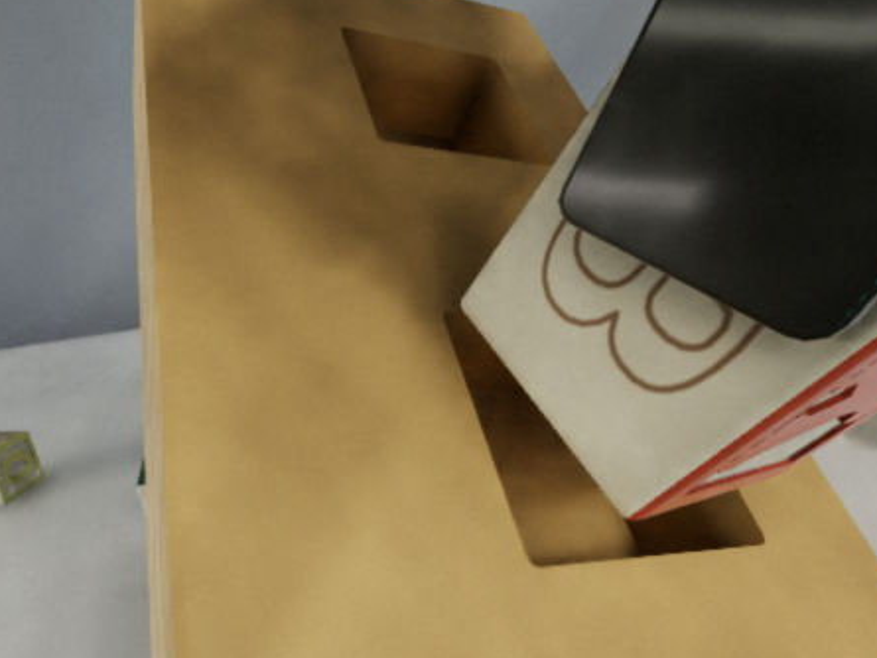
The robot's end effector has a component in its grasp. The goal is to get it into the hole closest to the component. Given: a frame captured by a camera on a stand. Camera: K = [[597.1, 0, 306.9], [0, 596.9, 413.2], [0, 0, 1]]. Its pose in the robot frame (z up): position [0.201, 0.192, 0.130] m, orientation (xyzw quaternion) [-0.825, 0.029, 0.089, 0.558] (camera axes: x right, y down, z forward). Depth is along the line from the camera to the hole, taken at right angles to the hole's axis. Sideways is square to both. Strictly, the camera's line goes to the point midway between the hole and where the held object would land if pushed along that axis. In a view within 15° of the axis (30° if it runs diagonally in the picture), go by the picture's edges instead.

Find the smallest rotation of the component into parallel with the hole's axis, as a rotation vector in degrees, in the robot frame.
[9, -2, -7]

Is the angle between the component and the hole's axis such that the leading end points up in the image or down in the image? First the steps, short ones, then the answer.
Leading end at [613, 391]
10 mm back along its center line: [680, 328]
If it were straight, that would be at [680, 338]
The difference has a component of 8.0 px up in the image
At about 10.15 px/mm, that's 8.0 / 10.15 = 0.8 mm
Its rear end leans asin(0.8 / 10) = 5° that way, so its leading end points down in the image
Answer: Down

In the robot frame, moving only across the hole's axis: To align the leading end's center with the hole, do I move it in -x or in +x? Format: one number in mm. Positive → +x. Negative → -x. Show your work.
Move down in the image ≈ 1.6 mm, along [0.50, -0.52, -0.69]
Move away from the camera ≈ 0.0 mm, along [0.75, 0.66, 0.05]
x: 1.6 × 0.5 + 0.0 × 0.75 = 0.8 mm
Answer: 0.8

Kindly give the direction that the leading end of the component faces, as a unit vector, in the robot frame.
[-0.51, 0.38, -0.77]

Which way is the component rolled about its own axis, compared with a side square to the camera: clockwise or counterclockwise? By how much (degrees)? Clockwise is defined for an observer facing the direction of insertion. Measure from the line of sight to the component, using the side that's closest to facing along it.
20 degrees clockwise

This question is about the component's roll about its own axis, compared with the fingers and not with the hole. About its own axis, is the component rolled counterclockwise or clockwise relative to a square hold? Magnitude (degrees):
9 degrees clockwise

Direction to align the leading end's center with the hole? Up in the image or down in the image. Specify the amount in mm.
1.6 mm down

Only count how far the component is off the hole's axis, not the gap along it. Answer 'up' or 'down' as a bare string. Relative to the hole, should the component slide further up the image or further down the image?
down

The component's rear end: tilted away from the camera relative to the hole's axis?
Yes

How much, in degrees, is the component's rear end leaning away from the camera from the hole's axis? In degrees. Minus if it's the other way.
10

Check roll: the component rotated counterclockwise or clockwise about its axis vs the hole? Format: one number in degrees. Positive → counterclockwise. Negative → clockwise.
12

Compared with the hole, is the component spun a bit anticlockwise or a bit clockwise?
anticlockwise
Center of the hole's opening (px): [597, 422]
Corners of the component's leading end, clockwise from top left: [452, 304], [607, 305], [775, 479], [624, 527]
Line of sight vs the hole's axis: 51 degrees
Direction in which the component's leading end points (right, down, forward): [-0.35, 0.64, 0.69]
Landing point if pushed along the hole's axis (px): [587, 412]
